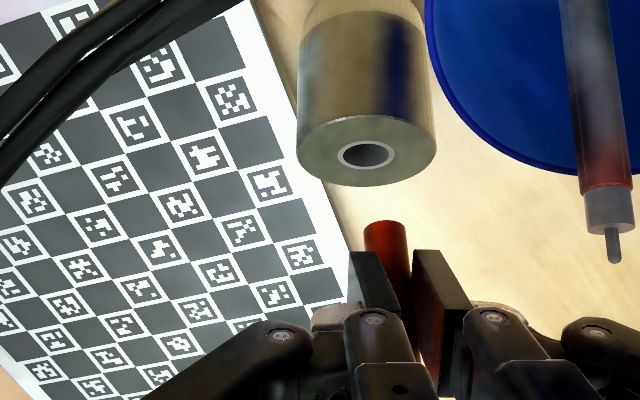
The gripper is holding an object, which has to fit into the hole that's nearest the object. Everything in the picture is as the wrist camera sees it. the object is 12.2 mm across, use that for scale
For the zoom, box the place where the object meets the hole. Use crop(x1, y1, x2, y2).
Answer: crop(290, 60, 530, 300)
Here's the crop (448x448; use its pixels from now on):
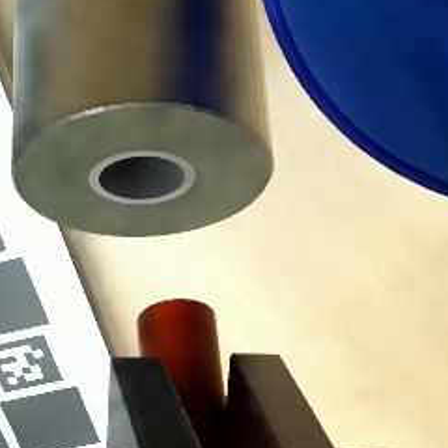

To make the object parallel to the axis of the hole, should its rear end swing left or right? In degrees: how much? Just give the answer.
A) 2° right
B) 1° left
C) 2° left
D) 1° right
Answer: C

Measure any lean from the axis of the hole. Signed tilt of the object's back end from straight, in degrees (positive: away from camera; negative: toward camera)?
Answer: -4°

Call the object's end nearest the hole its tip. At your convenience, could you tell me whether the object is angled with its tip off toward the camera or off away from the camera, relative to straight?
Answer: Away

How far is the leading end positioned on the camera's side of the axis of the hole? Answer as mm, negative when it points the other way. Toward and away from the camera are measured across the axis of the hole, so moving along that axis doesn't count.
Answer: 0.0
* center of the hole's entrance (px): [141, 178]
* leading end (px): [175, 315]
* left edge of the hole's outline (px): [98, 180]
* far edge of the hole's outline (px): [143, 199]
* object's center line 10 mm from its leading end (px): [181, 374]
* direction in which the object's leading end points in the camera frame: [-0.03, -0.86, 0.50]
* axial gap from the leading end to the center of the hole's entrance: 24.7 mm
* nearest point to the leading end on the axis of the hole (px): [146, 316]
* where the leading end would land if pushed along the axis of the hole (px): [169, 177]
